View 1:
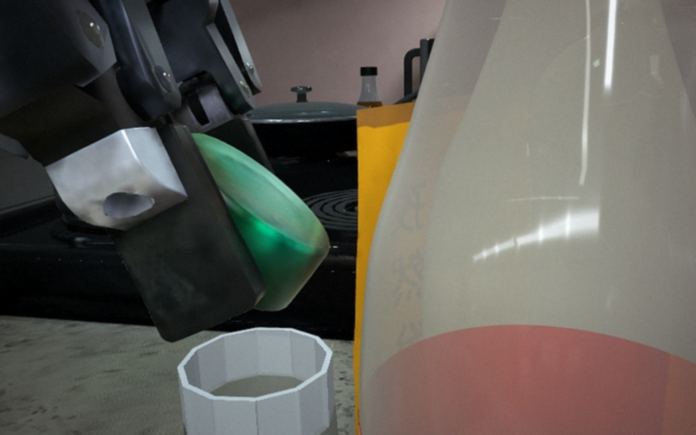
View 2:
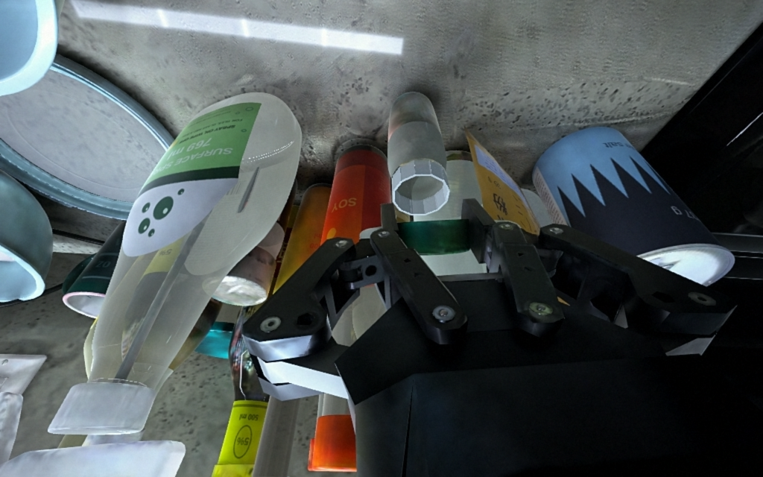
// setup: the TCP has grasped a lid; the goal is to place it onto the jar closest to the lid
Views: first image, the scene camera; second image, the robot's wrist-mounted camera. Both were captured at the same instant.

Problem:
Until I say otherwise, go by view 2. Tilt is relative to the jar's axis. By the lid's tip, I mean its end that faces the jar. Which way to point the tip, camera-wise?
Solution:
Away from the camera.

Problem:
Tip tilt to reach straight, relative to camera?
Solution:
40° away from the camera.

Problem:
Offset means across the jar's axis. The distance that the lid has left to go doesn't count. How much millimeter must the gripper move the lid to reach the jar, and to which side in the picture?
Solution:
4 mm to the left

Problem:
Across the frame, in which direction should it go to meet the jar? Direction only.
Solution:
left

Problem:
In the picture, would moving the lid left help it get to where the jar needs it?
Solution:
Yes

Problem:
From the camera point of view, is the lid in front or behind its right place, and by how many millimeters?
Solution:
In front, 7 mm

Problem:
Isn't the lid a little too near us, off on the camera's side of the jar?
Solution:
Yes

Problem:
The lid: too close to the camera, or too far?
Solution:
Too close
